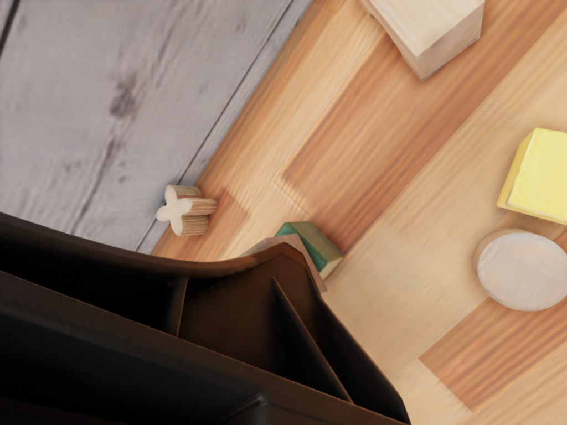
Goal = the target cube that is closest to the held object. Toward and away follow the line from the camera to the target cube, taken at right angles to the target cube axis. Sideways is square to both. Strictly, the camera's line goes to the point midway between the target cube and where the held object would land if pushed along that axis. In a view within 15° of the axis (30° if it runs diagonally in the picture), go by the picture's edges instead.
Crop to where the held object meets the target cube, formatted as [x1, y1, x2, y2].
[180, 160, 380, 360]
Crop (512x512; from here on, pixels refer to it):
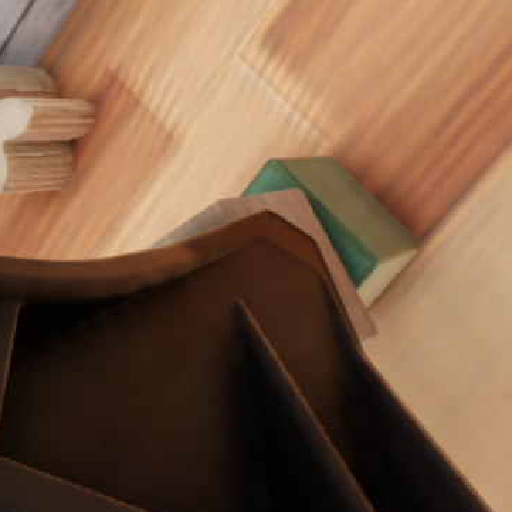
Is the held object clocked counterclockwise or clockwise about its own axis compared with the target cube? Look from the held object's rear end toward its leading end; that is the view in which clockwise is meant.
Clockwise
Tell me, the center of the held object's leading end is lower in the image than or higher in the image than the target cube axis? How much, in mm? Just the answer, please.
5.9 mm lower
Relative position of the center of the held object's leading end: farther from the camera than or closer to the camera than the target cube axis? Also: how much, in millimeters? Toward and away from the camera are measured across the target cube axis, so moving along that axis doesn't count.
0.5 mm closer
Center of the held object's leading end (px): (277, 295)
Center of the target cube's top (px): (277, 261)
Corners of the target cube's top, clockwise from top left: (268, 154), (379, 263), (286, 368), (187, 259)
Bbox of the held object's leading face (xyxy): [185, 186, 381, 399]
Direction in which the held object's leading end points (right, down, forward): [0.48, -0.01, 0.88]
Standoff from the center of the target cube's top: 5.6 mm
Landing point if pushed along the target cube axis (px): (290, 289)
